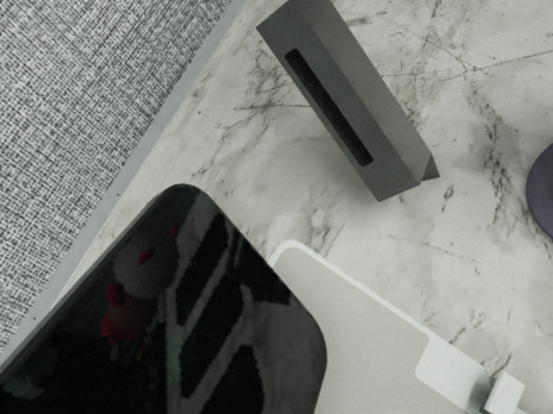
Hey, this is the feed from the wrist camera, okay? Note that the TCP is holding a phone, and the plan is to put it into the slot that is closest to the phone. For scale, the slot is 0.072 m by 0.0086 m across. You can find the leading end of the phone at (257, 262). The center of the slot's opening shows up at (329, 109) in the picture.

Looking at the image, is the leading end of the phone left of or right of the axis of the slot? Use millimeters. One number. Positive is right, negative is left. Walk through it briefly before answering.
Leading end at (257, 262), slot at (329, 109)
Gap along the axis ≈ 130.4 mm
Pushed straight in, it lands at (365, 103)
Its miss has a component of 34.5 px right
Scale that way ≈ 1.94 px/mm
Offset = 34.5 / 1.94 = 17.8 mm
So: 17.8
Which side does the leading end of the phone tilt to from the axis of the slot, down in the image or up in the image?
Up
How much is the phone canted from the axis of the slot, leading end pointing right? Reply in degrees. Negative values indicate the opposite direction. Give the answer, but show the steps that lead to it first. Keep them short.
Leading end at (257, 262)
30 mm back along its center line: (216, 340)
If it were straight, that would be at (207, 335)
The difference has a component of 9.0 px right
At about 3.75 px/mm, that's 9.0 / 3.75 = 2.4 mm
Its tail end leans asin(2.4 / 30) = 5° that way, so its leading end points left
So: -5
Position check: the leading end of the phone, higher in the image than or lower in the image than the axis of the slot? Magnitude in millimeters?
Higher, 6.6 mm
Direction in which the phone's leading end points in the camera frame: [0.34, -0.53, 0.77]
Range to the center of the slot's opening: 26.3 cm
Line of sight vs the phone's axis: 47 deg
